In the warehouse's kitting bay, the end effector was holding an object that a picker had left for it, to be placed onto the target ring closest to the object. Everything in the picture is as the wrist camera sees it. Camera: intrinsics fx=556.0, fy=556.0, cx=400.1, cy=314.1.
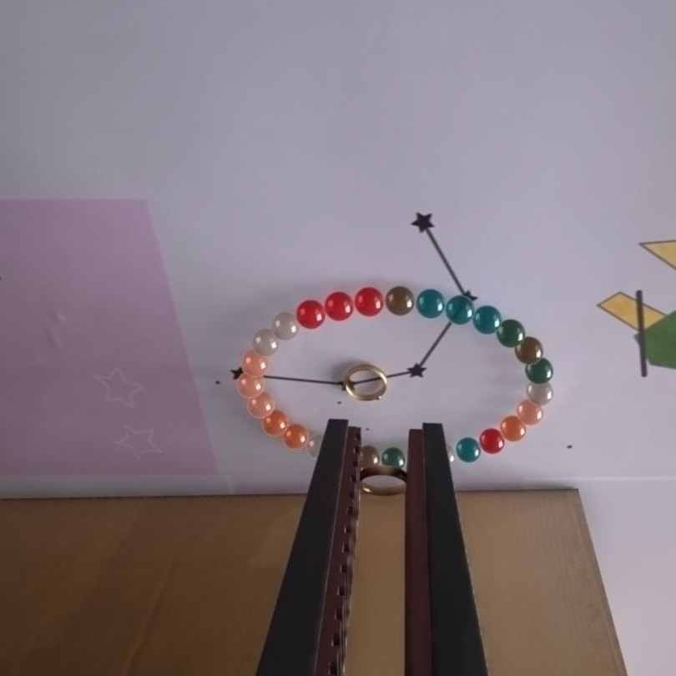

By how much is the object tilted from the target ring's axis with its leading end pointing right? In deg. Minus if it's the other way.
0
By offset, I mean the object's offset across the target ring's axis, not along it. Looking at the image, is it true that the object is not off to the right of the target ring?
No
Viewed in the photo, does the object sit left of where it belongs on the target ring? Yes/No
No
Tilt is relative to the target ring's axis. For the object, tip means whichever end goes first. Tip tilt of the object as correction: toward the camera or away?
As correction, the tip should be tilted 16° away from the camera.
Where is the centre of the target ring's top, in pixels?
(366, 386)
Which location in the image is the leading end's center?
(381, 476)
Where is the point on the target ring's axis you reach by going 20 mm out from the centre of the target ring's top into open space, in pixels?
(362, 437)
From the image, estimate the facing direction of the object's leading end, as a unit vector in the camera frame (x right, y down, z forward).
[0.02, -0.75, 0.66]
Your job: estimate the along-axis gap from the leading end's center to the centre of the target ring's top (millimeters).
32.5 mm
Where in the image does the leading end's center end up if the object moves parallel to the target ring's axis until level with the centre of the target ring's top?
(385, 387)
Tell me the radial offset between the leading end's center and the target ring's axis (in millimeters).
5.4 mm
